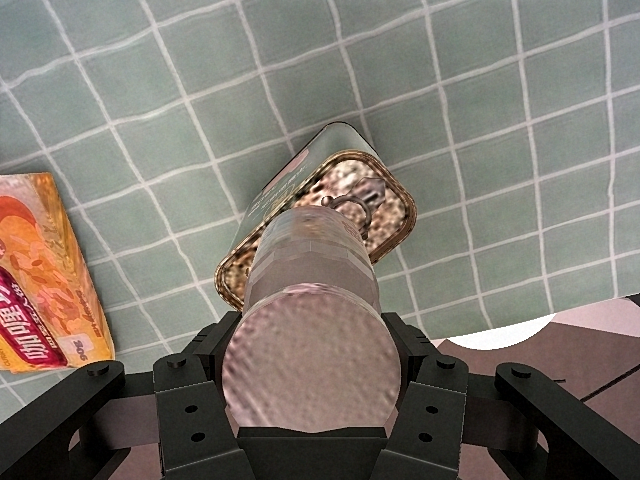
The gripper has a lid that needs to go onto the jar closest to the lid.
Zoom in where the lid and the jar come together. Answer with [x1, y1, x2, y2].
[130, 140, 470, 480]
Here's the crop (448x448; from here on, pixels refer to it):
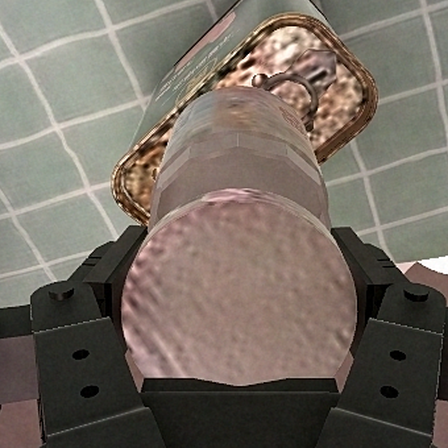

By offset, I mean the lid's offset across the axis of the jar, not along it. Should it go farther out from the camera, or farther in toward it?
Farther in toward the camera, 9.6 mm.

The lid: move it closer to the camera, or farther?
Closer

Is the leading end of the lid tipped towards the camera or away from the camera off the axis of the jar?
away

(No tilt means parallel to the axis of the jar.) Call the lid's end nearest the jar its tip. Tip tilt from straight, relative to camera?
16° away from the camera.
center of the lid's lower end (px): (239, 293)
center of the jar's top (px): (239, 228)
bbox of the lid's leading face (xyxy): [129, 187, 348, 393]
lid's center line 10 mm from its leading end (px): (239, 314)
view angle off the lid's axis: 26 degrees
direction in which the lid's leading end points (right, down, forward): [-0.02, -0.16, 0.99]
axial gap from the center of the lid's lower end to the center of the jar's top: 14.1 mm
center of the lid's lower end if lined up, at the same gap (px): (240, 263)
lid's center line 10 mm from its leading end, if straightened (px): (239, 324)
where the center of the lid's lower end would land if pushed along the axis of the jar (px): (239, 257)
